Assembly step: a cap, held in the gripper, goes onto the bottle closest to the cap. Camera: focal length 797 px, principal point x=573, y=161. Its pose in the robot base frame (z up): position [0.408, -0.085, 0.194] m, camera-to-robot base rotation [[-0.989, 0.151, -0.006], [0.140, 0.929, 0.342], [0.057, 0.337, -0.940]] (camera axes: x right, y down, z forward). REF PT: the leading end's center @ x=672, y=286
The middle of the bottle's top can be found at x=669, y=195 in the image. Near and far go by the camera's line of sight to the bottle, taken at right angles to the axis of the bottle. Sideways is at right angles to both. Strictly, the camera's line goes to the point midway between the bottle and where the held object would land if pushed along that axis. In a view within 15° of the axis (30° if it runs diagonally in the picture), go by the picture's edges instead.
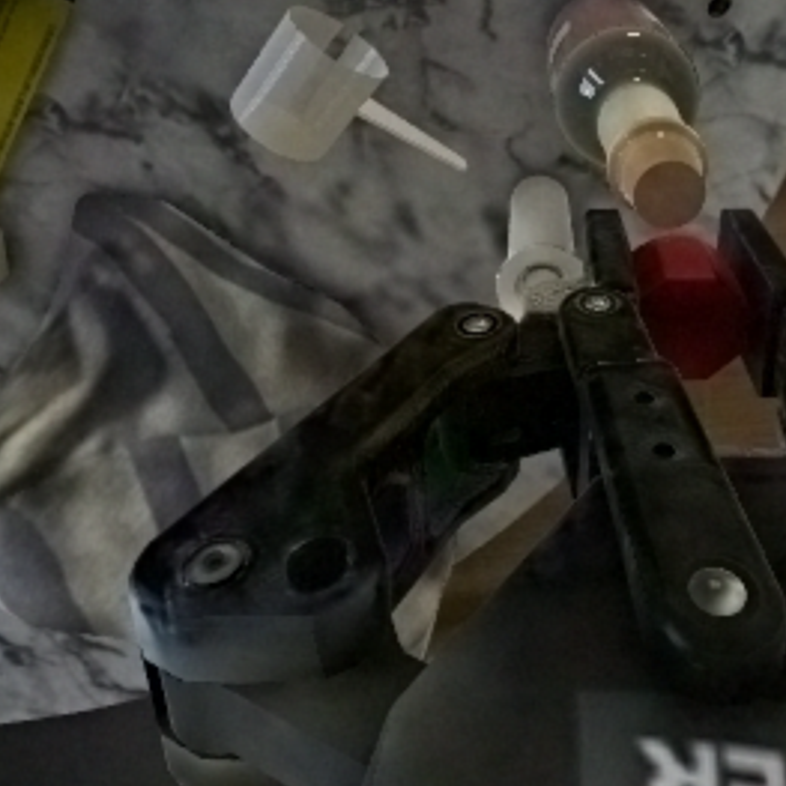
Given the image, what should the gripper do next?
Tilt the cap's back end 5 degrees nearer to the camera, pivoting on its leading end. Shift the cap 6.8 mm to the right and 3.2 mm nearer to the camera. Then guide it straight on.

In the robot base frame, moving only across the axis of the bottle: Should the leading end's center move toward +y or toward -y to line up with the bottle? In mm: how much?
4.7 mm -y

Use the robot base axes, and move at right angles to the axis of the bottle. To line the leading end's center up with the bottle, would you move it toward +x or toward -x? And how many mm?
5.8 mm -x

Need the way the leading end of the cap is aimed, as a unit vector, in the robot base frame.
[-0.01, -0.09, -1.00]

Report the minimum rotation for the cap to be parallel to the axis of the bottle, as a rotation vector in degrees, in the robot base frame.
[5, -1, 0]

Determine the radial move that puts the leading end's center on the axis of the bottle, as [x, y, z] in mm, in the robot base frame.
[-5.8, -4.7, 0.0]

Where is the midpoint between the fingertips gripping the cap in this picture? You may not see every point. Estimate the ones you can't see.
x=664, y=249

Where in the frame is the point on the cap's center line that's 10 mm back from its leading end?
x=681, y=316

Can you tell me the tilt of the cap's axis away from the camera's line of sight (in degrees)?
35

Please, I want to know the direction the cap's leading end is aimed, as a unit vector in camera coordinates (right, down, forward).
[-0.06, -0.42, 0.91]

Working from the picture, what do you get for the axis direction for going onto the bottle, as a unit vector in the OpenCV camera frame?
[-0.06, -0.34, 0.94]

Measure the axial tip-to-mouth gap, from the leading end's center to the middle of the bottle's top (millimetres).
34.4

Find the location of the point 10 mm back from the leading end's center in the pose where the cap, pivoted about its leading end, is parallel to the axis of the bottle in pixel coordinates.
x=681, y=312

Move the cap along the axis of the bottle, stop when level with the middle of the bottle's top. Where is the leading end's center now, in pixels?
x=647, y=217
